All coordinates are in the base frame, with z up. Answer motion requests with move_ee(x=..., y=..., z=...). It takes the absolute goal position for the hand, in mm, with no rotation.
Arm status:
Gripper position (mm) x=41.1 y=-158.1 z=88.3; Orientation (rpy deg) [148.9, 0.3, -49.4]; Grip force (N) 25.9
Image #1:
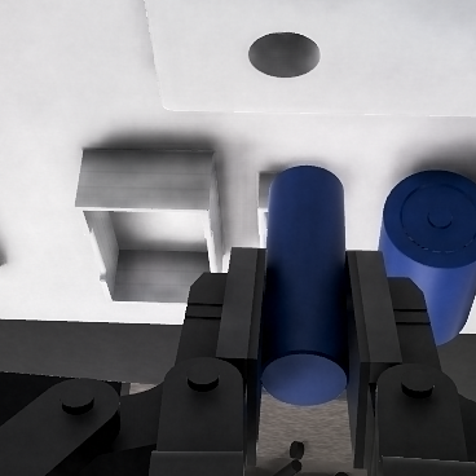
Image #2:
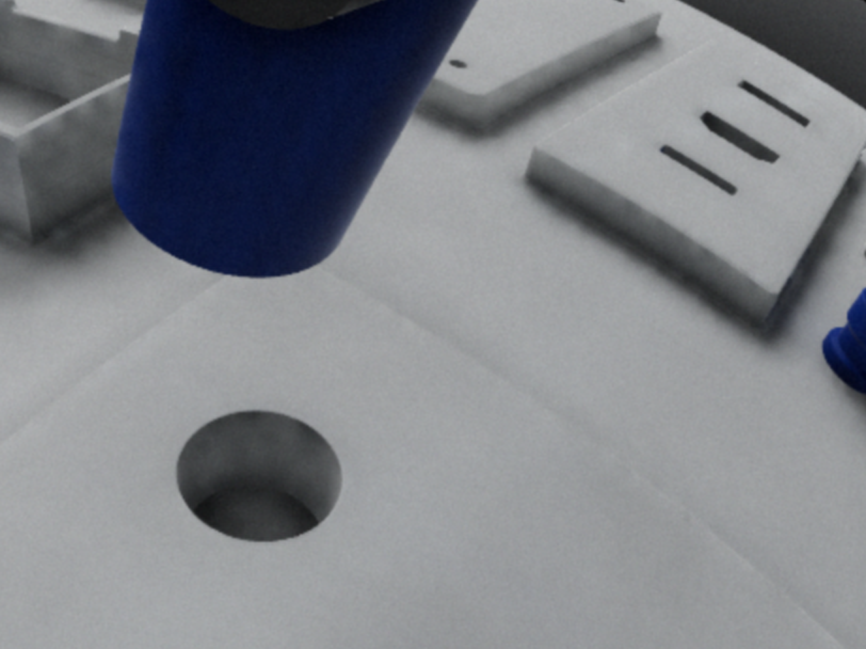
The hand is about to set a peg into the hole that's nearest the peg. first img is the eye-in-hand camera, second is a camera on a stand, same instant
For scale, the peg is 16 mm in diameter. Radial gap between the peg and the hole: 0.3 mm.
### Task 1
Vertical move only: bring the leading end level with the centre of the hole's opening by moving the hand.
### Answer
move_ee(x=41.1, y=-158.1, z=51.4)

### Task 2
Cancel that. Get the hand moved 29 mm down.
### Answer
move_ee(x=41.1, y=-158.1, z=59.3)
